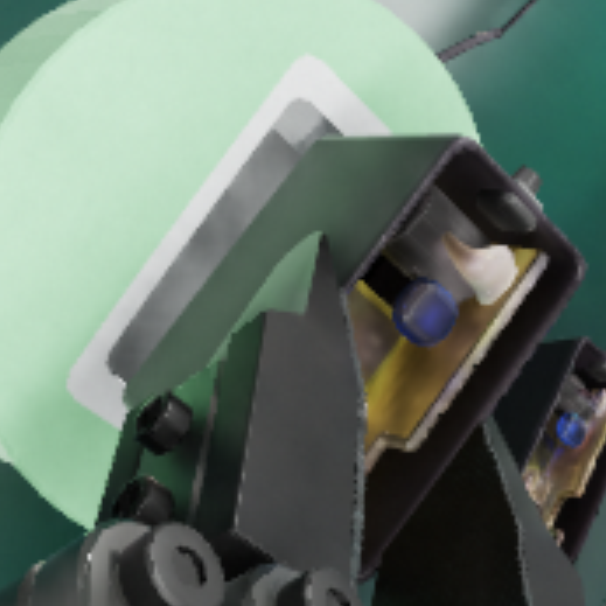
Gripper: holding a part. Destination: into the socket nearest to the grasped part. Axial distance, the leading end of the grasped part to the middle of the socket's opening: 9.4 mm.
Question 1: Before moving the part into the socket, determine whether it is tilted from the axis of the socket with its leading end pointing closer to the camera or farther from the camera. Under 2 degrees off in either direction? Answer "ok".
farther

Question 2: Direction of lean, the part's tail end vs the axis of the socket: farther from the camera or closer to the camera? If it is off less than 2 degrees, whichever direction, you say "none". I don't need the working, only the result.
closer

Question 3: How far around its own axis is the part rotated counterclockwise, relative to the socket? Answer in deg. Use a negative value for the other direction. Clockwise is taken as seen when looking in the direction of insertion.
-2

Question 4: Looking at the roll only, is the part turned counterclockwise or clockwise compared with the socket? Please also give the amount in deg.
2 degrees clockwise

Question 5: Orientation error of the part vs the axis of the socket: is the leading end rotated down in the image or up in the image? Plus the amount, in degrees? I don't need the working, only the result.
1 degree down
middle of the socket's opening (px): (263, 276)
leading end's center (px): (281, 314)
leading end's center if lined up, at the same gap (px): (293, 288)
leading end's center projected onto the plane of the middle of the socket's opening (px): (252, 301)
